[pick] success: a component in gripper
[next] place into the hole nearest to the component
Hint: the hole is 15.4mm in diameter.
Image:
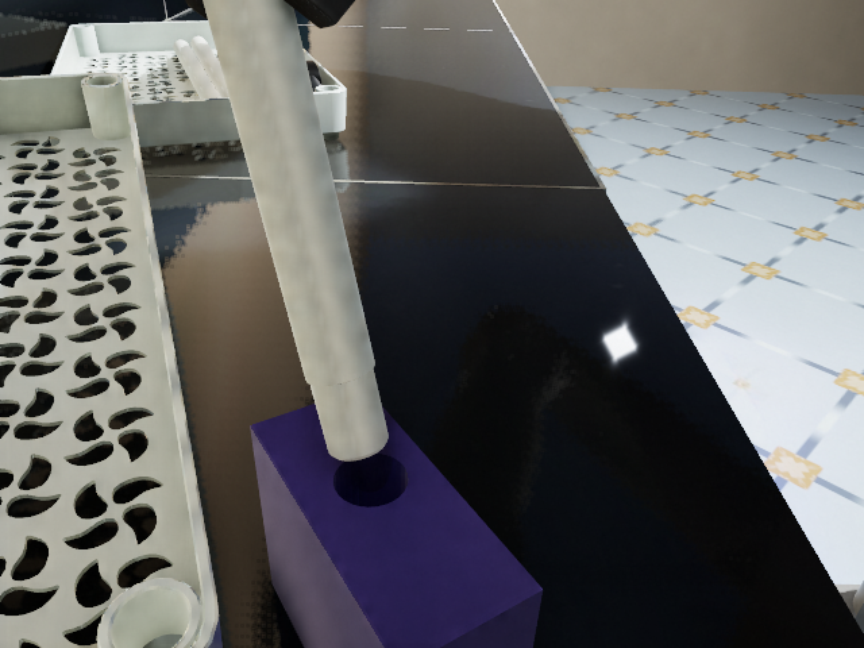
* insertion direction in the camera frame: [-0.03, 0.85, 0.53]
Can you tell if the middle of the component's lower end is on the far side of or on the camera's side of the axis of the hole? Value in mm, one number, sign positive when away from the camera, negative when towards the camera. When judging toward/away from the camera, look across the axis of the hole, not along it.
4.4
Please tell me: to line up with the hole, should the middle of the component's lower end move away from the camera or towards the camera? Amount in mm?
towards, 4.4 mm
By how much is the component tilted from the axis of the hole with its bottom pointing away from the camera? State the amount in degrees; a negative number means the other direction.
-15
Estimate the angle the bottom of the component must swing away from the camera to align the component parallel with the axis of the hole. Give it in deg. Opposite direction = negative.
15
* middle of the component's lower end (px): [359, 447]
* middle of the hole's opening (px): [370, 478]
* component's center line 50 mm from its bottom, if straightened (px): [351, 224]
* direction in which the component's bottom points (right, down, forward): [0.19, 0.94, 0.30]
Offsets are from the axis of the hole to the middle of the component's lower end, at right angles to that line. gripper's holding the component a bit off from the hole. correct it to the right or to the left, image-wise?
to the right
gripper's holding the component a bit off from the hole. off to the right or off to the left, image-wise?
to the left
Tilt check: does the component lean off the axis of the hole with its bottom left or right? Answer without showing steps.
right
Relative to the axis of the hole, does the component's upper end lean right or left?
left
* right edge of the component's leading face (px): [389, 440]
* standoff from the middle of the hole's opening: 4.9 mm
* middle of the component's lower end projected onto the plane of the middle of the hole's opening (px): [360, 464]
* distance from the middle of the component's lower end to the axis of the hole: 4.9 mm
